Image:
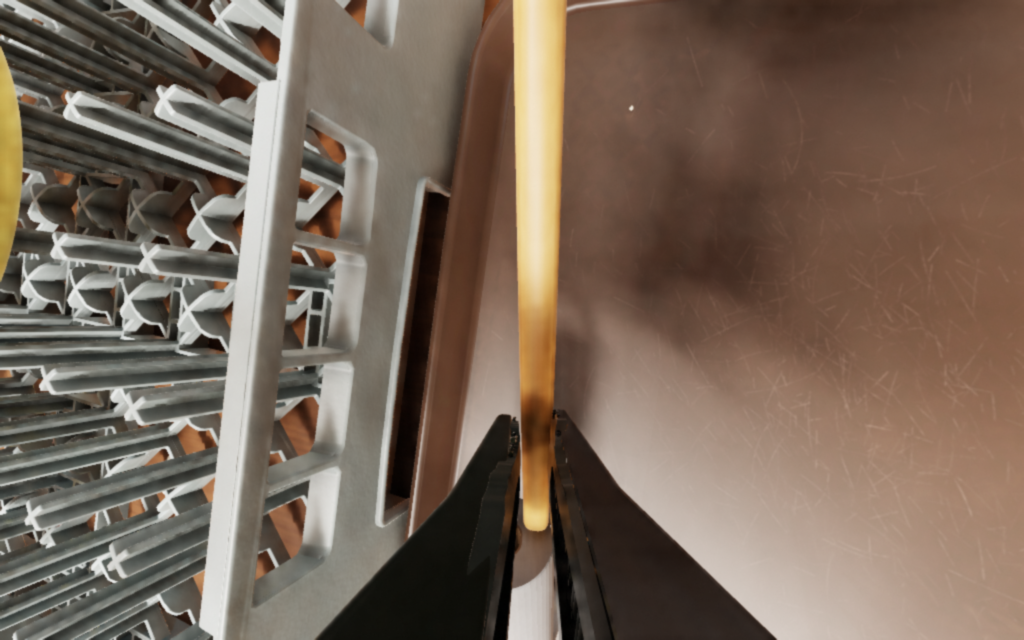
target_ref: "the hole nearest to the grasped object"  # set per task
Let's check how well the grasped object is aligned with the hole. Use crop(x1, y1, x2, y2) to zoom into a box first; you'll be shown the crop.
crop(460, 450, 620, 610)
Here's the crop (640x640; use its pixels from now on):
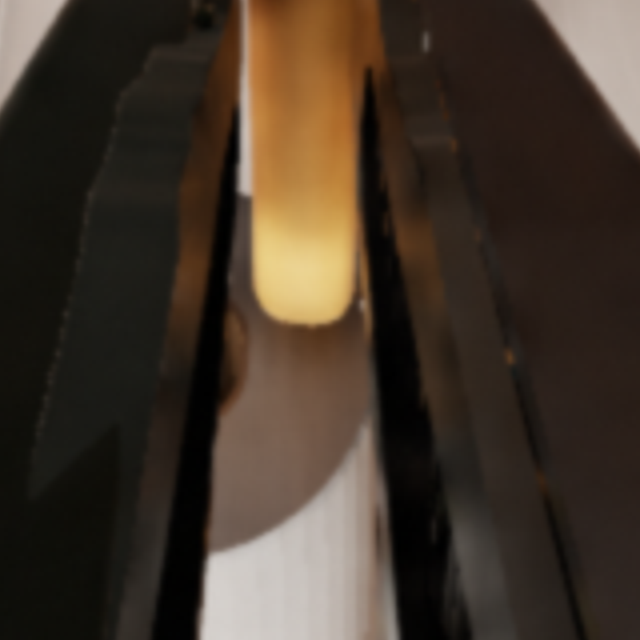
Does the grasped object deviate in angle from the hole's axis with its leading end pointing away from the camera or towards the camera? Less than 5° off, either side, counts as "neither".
neither
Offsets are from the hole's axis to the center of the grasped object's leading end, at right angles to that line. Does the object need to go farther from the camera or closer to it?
Closer to the camera, by 4.4 mm.
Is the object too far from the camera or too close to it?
Too far from the camera, by 4.4 mm.
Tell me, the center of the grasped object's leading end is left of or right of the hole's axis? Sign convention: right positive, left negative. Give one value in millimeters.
+9.4
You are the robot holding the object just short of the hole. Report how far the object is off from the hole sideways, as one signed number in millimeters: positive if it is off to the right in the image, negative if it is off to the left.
+9.4 mm
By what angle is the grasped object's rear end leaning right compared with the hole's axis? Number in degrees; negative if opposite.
+1
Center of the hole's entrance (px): [172, 353]
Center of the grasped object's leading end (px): [304, 285]
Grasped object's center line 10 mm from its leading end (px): [305, 193]
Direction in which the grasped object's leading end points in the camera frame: [0.02, 0.86, 0.51]
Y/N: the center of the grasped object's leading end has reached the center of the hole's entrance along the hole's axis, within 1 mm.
Yes
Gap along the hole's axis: 0.1 mm
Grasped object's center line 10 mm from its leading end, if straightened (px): [302, 190]
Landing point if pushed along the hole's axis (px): [304, 286]
